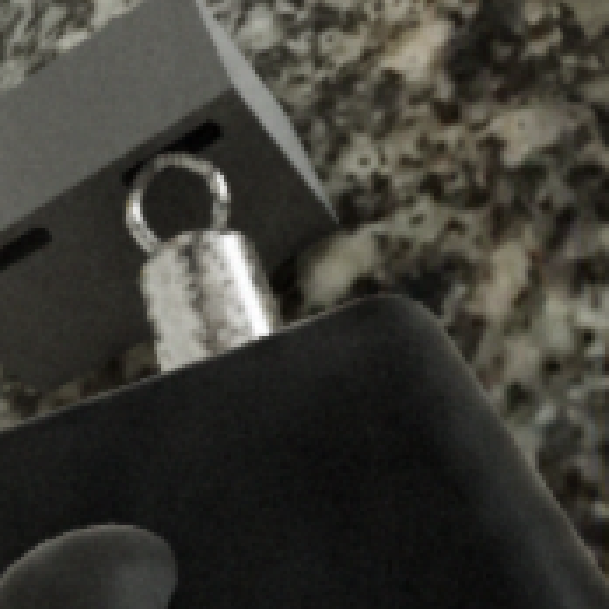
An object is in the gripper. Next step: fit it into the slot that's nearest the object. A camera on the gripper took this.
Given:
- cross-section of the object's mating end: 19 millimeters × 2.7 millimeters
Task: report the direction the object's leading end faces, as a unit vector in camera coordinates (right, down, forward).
[-0.23, -0.67, 0.71]
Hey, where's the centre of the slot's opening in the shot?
(171, 155)
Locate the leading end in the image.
(161, 155)
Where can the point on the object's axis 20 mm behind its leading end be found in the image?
(187, 237)
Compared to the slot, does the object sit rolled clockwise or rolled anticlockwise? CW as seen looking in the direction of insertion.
Clockwise
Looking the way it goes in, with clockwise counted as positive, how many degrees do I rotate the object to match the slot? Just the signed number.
-13
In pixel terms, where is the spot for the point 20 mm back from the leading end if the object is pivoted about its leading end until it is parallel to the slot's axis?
(186, 230)
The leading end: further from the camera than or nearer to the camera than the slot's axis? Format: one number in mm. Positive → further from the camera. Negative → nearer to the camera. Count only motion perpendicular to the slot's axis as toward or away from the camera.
-2.4
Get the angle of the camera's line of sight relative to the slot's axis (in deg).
43
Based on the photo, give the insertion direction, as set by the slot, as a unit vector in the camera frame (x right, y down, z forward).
[-0.22, -0.59, 0.77]
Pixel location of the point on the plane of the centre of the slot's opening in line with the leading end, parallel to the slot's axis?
(159, 149)
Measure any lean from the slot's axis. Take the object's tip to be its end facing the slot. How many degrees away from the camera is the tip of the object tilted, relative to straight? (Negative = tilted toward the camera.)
-6°
